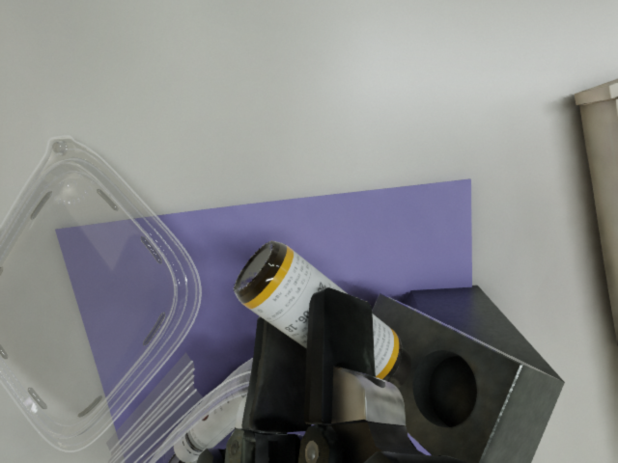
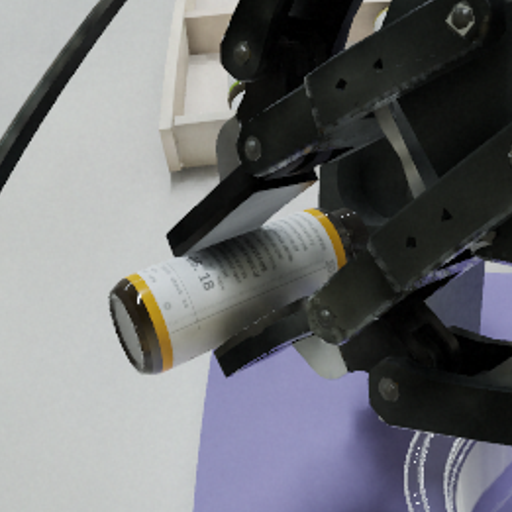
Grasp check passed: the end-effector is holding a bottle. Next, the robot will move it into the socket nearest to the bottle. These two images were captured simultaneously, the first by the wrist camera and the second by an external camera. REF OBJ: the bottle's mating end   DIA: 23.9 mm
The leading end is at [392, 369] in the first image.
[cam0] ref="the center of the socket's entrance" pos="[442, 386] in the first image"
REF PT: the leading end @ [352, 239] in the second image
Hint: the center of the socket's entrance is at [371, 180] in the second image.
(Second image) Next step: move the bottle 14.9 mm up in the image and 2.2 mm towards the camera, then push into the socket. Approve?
Not yet. Swing the bottle's back end 5° up in the image and 16° towards the camera, pivoting on its leading end. Then make that move, and guide it straight in.
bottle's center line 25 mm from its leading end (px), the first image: [348, 336]
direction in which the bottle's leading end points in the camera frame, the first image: [0.73, 0.61, 0.32]
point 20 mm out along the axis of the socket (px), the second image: [325, 189]
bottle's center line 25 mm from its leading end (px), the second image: [278, 268]
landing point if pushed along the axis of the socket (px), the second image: [376, 232]
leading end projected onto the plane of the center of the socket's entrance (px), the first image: [410, 374]
